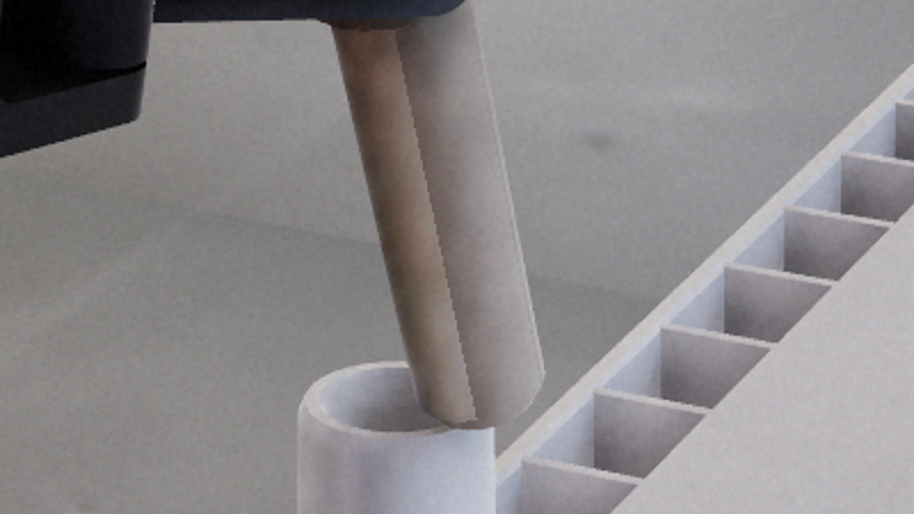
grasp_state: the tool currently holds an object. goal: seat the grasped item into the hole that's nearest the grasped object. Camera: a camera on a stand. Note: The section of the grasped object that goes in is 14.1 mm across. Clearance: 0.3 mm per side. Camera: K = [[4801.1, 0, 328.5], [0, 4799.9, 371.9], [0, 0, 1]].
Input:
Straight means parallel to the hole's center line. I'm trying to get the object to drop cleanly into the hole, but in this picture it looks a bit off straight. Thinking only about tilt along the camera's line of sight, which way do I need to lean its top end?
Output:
Away from the camera
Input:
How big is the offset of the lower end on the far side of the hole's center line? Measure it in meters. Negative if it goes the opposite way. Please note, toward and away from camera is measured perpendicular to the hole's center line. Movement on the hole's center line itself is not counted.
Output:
-0.0057
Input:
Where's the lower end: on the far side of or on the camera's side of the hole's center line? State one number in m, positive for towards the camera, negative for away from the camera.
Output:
0.0057
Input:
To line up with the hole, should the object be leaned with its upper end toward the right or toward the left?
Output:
Its upper end should be leaned toward the right.
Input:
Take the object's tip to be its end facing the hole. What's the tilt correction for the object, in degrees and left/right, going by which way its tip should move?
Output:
10° left
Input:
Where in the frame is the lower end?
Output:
(481, 404)
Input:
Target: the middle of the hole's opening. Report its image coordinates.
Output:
(395, 399)
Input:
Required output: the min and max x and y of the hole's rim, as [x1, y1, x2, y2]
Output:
[321, 368, 469, 430]
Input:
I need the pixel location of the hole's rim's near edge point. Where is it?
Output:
(395, 431)
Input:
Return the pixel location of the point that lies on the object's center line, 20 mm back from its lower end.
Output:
(446, 237)
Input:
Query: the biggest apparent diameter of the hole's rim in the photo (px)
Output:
148
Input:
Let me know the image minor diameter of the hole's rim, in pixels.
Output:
62
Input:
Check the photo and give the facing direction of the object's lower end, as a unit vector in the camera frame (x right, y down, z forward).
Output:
[0.19, 0.84, 0.52]
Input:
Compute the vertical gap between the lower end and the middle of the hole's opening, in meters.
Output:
0.0021
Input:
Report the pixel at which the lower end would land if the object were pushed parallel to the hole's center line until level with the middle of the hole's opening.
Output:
(481, 423)
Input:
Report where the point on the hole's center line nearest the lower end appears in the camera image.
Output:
(395, 380)
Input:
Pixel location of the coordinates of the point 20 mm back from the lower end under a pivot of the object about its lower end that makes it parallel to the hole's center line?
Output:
(482, 222)
